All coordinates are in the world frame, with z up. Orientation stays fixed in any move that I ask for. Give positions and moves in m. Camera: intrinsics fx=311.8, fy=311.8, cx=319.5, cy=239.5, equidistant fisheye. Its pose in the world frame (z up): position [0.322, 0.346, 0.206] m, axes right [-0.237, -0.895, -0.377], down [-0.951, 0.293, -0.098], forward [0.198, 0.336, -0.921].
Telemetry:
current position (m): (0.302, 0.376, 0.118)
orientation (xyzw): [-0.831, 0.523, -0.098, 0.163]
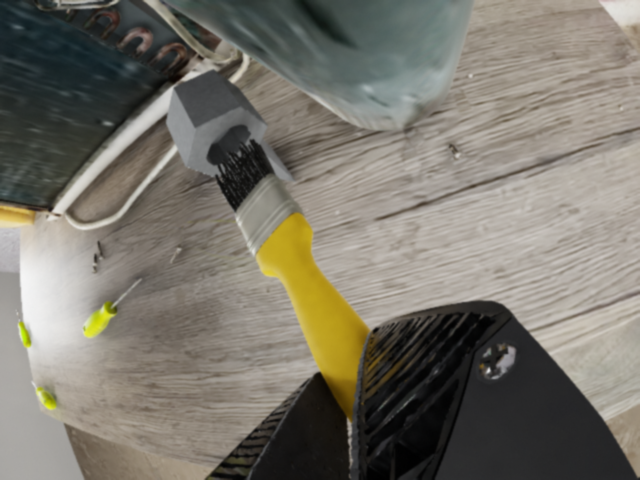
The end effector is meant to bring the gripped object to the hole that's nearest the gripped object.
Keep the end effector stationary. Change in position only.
(0.000, 0.000, 0.000)
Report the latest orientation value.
[-0.831, 0.523, -0.098, 0.163]
